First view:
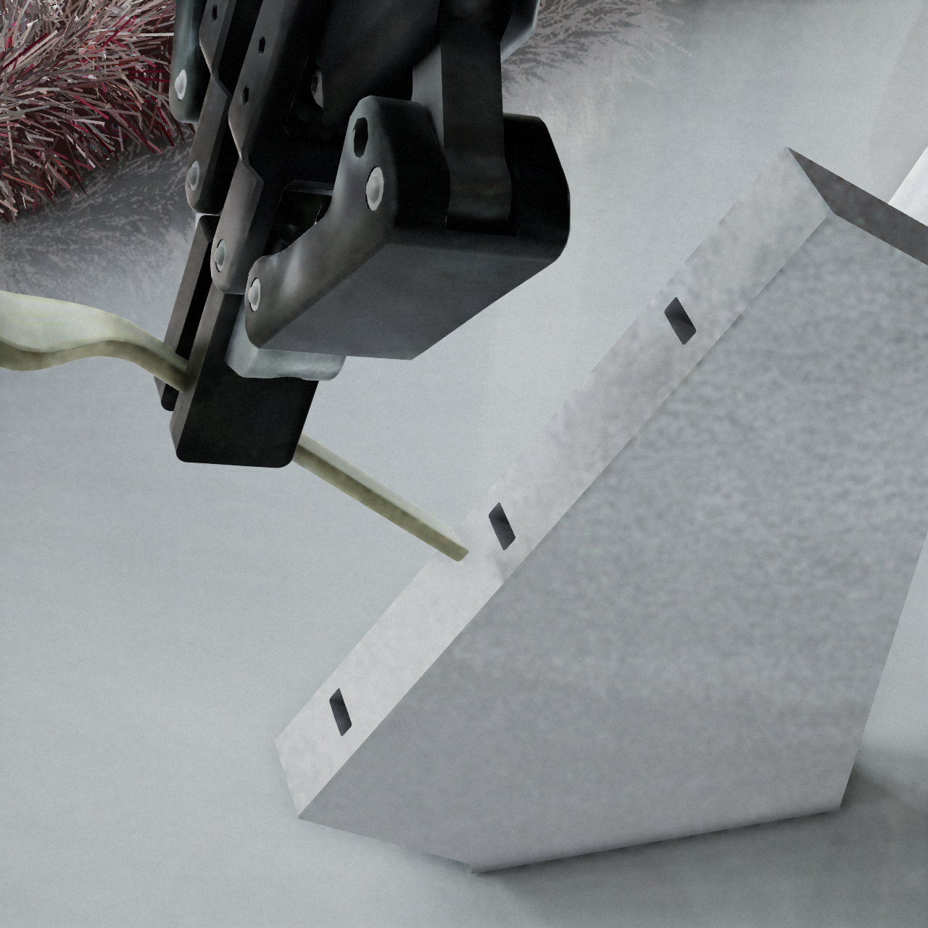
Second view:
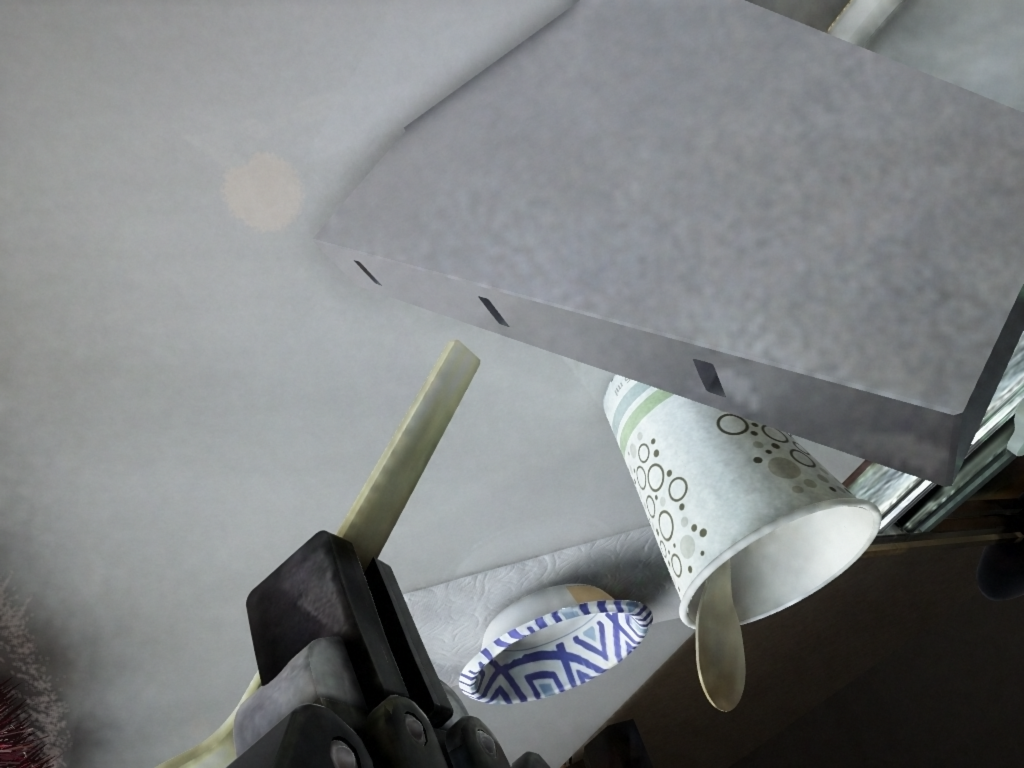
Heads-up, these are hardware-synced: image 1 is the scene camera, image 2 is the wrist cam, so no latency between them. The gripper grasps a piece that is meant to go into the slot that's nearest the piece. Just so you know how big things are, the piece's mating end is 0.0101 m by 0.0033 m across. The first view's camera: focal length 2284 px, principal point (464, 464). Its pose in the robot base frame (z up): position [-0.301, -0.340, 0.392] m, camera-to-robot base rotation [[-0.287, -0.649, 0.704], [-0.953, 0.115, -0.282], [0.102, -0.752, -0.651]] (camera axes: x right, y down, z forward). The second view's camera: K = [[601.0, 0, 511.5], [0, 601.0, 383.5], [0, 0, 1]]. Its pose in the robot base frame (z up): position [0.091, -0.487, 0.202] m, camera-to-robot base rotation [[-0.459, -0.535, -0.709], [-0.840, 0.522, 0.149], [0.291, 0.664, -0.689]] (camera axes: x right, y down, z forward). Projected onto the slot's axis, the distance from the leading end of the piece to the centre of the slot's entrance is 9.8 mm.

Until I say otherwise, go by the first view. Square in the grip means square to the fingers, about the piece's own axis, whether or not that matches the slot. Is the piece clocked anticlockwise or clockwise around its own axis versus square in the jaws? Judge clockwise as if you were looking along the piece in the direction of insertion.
anticlockwise
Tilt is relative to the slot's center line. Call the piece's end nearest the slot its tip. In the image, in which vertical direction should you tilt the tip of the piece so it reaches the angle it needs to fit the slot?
Up
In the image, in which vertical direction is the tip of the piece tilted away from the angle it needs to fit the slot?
Down
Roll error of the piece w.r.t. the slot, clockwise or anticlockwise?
anticlockwise
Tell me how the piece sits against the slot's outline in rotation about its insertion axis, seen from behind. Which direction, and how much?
Counterclockwise, 11 degrees
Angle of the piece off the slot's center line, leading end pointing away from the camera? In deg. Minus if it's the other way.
5
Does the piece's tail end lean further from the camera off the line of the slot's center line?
no
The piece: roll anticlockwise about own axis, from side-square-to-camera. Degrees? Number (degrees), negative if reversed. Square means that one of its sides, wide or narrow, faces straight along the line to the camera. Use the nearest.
-14
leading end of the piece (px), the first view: (455, 545)
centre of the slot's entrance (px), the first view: (501, 526)
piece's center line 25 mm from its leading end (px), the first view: (368, 491)
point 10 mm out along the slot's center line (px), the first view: (462, 511)
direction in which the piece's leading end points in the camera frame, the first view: [0.64, 0.42, 0.64]
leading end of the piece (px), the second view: (465, 350)
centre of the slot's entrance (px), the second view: (493, 311)
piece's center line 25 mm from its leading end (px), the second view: (415, 440)
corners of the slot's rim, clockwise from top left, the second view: (476, 295), (488, 298), (510, 327), (499, 323)
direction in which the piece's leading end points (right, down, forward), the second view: [0.43, -0.83, 0.36]
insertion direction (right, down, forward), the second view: [0.56, -0.79, 0.24]
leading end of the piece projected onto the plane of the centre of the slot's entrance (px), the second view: (488, 318)
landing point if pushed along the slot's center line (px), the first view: (493, 559)
